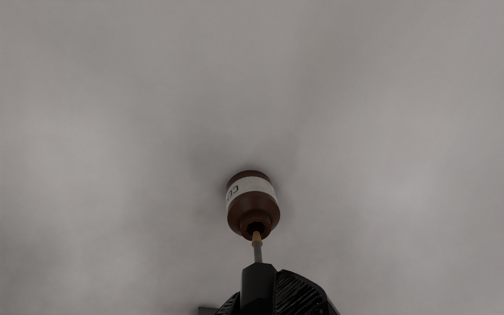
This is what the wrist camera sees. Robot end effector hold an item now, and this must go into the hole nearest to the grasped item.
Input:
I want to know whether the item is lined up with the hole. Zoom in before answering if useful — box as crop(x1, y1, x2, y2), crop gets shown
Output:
crop(200, 210, 300, 310)
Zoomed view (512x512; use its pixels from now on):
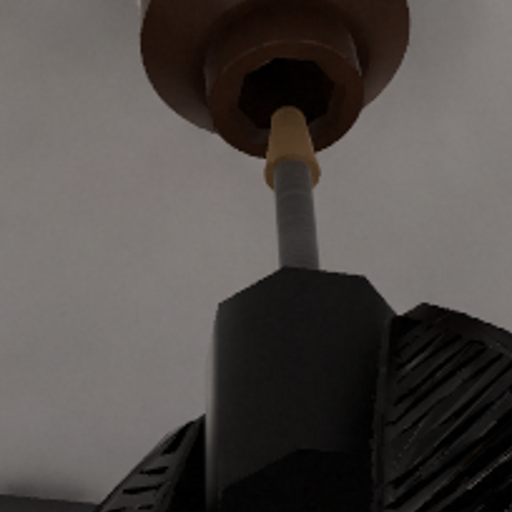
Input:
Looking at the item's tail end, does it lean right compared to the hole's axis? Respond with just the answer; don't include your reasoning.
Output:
no
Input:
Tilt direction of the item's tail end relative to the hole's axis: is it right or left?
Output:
left
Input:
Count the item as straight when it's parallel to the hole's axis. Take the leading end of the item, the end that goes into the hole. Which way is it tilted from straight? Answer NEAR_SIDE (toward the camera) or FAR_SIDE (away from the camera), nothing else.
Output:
FAR_SIDE
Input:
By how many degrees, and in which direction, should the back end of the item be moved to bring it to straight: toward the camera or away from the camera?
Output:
6°, away from the camera
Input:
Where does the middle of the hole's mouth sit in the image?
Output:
x=287, y=102
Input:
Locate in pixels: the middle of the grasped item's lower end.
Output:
x=287, y=113
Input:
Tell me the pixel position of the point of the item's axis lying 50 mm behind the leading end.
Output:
x=309, y=387
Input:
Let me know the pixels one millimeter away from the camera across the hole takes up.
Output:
5.4
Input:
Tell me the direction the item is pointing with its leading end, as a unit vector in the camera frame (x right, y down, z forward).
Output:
[-0.04, -0.40, 0.91]
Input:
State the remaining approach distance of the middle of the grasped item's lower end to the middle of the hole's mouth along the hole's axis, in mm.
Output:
3 mm
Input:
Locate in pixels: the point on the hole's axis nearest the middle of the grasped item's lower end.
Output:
x=289, y=115
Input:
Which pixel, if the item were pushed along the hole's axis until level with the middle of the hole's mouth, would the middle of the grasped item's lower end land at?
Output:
x=285, y=100
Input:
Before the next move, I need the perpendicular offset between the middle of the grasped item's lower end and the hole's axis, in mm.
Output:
0 mm
